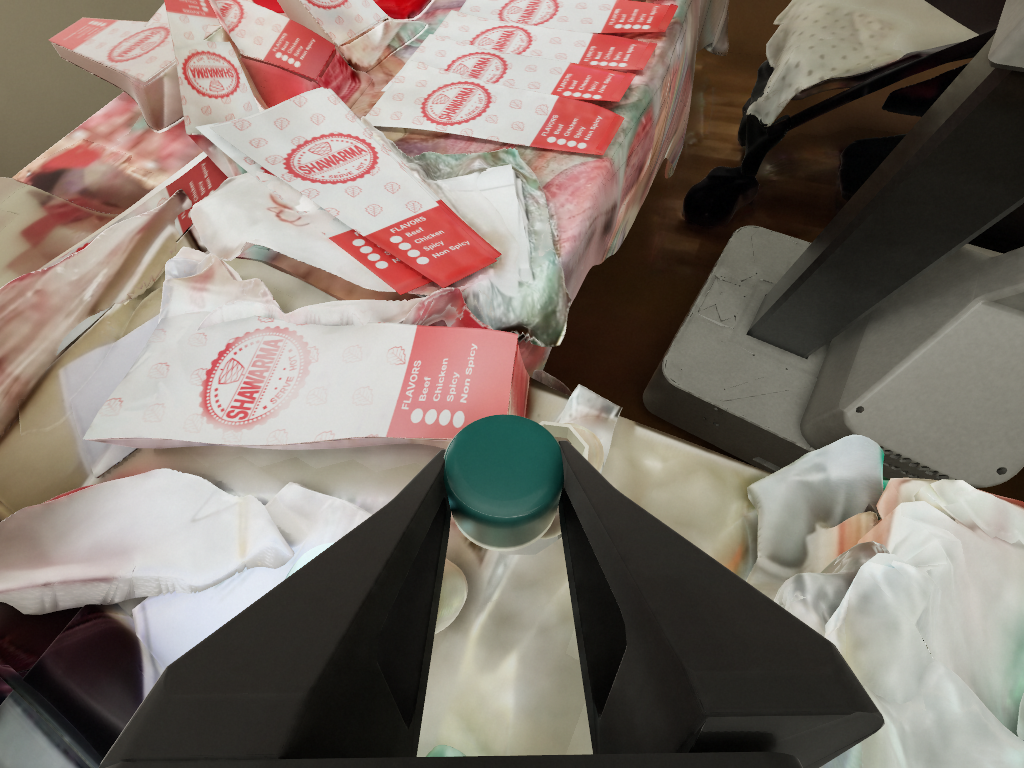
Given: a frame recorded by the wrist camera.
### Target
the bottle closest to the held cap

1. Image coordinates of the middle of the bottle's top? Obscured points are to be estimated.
(552, 455)
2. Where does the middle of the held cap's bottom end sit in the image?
(504, 495)
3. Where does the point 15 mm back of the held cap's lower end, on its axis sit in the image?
(504, 471)
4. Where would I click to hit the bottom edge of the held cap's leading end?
(503, 551)
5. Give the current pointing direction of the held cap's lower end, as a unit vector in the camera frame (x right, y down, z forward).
[-0.02, 0.69, 0.72]
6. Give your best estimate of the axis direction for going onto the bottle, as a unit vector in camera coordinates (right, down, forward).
[0.11, 0.39, 0.91]
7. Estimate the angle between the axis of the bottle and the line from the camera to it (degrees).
12
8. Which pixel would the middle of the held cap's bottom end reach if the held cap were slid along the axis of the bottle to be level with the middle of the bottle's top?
(511, 501)
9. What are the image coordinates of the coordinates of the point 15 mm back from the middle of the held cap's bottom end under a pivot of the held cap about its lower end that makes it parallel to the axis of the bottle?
(497, 489)
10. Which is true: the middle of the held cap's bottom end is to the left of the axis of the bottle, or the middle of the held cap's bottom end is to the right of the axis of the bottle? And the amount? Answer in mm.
16.5 mm left
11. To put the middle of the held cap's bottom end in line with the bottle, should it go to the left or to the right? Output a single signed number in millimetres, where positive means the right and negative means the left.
16.5
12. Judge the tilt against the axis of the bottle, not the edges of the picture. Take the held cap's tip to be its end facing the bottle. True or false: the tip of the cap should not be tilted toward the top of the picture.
False
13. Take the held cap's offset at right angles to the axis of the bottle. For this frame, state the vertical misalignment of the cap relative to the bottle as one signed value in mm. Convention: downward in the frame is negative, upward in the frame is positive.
-17.4 mm
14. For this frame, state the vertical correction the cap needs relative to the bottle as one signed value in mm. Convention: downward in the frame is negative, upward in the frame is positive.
+17.4 mm
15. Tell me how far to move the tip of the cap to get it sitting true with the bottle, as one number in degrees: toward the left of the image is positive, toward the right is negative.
-7°
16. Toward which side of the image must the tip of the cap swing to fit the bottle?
Right
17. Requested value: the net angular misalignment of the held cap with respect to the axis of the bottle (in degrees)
22
